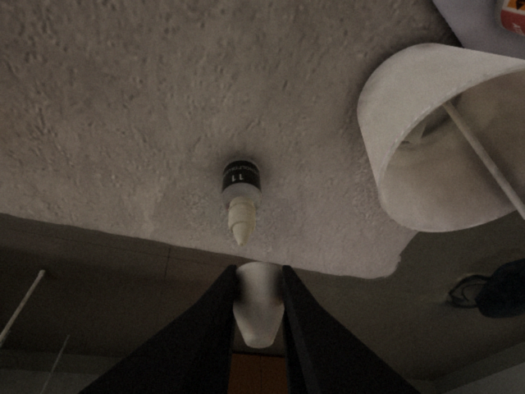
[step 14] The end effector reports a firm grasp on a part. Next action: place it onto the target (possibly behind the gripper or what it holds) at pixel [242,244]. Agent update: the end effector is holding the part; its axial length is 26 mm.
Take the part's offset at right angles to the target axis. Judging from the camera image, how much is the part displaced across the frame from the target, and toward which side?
7 mm toward the right
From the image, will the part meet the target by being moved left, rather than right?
Yes
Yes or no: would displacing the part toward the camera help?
No
